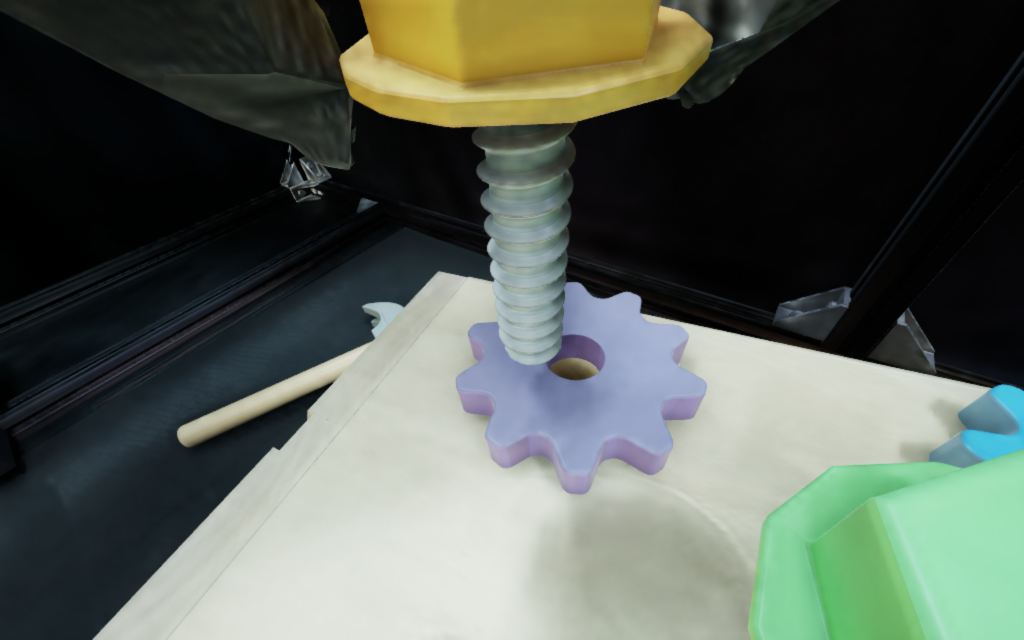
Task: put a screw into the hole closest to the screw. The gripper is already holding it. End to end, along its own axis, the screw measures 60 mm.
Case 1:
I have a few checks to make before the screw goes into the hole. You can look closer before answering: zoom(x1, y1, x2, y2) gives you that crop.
zoom(340, 30, 710, 400)
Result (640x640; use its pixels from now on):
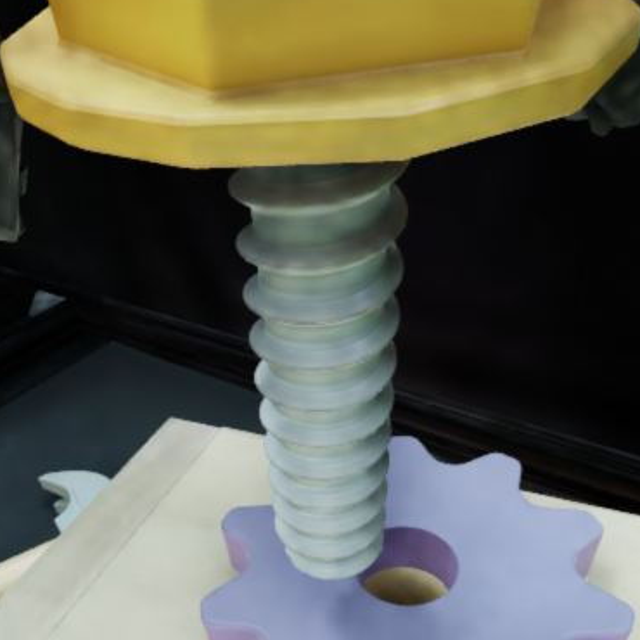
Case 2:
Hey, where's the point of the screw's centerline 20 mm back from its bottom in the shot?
(330, 408)
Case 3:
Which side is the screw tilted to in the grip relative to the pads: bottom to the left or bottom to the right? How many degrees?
0°
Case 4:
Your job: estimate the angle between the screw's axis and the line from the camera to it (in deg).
37°
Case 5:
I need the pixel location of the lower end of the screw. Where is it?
(333, 542)
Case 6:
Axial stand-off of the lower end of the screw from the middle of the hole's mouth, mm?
10.6 mm
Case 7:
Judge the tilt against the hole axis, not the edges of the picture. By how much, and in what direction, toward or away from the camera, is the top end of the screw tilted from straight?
5° toward the camera
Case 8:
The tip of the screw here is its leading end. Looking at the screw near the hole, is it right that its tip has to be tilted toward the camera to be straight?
Yes
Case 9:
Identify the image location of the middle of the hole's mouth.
(405, 563)
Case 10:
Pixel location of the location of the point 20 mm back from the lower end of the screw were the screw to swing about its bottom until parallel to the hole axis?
(322, 395)
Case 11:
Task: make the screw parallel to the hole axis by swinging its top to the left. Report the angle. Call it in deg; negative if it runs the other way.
2
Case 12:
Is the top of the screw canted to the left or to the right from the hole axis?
Right
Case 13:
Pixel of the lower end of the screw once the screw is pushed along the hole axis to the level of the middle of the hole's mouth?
(338, 600)
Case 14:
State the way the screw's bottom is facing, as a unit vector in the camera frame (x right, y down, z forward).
[0.06, 0.65, 0.76]
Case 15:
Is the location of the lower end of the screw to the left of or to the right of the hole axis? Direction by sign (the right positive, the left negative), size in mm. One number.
-8.6
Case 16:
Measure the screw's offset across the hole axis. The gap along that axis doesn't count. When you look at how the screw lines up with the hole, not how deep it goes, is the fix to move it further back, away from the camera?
Yes
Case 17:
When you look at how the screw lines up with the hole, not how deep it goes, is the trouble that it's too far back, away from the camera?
No
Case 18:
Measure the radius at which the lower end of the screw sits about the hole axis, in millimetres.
10.5 mm
